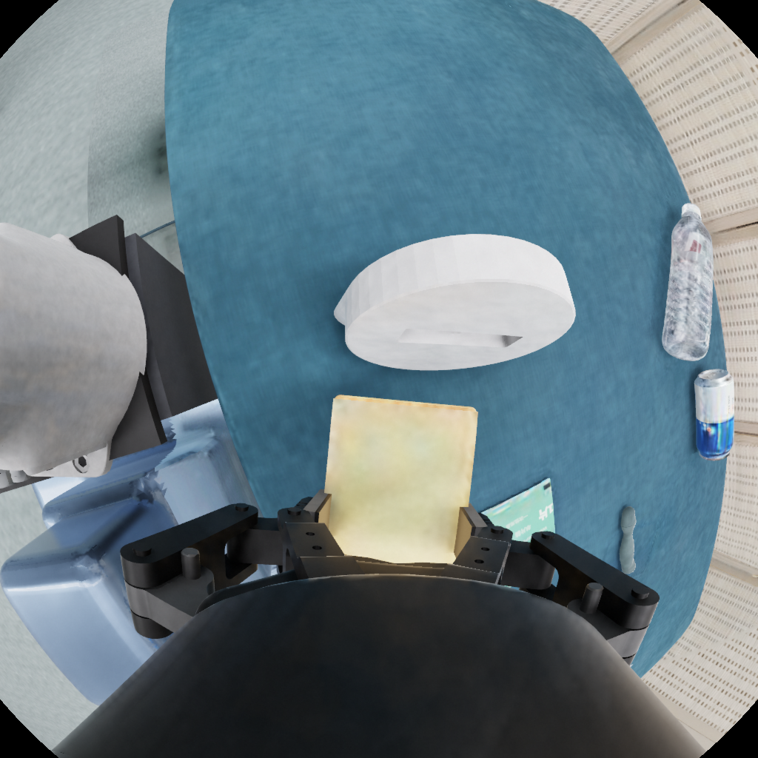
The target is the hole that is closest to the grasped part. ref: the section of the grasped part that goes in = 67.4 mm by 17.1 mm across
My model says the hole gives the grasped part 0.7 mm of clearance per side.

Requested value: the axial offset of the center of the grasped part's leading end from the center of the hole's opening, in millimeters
32.6 mm
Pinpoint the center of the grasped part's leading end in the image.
(406, 400)
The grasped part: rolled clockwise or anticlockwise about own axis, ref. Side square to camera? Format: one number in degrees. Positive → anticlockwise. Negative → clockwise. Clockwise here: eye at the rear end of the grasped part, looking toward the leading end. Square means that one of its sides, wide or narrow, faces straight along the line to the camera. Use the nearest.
-1
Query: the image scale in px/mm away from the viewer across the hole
0.7
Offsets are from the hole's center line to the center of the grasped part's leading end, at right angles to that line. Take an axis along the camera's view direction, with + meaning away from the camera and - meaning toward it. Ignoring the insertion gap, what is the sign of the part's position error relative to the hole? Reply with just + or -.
-
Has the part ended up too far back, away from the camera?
No
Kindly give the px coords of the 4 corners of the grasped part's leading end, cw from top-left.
(335, 392), (476, 405), (470, 407), (341, 394)
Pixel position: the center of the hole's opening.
(462, 339)
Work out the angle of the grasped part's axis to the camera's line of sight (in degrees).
86°
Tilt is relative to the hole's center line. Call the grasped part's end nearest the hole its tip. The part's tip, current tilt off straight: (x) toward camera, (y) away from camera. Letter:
x
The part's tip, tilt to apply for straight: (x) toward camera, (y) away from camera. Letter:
y
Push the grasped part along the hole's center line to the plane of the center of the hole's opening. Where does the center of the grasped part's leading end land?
(401, 336)
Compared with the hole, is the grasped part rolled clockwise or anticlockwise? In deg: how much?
anticlockwise, 16°
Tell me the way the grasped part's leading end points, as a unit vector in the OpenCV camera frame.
[0.10, -0.99, 0.12]
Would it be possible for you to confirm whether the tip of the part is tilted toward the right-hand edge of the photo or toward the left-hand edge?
It is tilted toward the right-hand edge.
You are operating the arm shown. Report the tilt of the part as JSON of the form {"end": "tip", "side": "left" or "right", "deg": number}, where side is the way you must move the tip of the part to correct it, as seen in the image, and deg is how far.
{"end": "tip", "side": "left", "deg": 10}
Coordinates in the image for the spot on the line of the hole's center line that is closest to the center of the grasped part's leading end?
(469, 399)
